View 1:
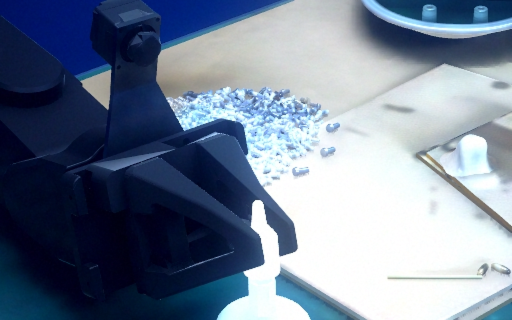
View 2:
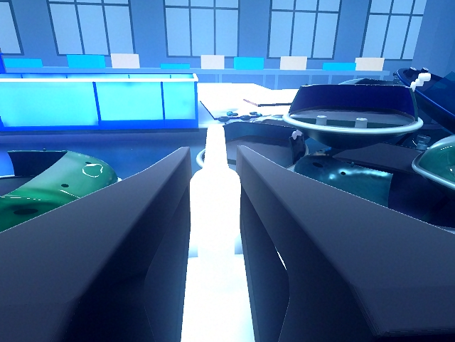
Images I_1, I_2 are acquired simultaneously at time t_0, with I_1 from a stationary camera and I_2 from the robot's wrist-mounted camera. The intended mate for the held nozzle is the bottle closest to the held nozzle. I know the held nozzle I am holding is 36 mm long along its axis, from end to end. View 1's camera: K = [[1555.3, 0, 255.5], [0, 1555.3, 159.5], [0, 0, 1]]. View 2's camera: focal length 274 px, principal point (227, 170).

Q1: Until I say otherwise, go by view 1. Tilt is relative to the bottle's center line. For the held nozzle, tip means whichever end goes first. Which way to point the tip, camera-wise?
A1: Away from the camera.
